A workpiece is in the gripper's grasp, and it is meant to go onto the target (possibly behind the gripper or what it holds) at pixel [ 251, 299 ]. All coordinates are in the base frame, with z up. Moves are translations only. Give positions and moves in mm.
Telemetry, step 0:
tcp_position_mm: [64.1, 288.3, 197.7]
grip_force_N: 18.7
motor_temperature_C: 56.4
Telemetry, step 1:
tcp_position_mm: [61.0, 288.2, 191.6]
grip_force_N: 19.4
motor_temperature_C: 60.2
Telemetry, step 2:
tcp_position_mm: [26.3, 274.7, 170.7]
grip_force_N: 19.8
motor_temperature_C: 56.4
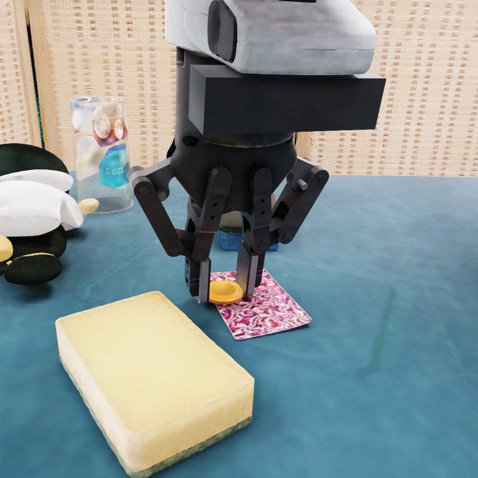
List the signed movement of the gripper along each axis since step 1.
[-34.7, -13.5, -20.9]
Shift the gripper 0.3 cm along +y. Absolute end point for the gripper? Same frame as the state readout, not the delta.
[26.3, 277.7, 170.7]
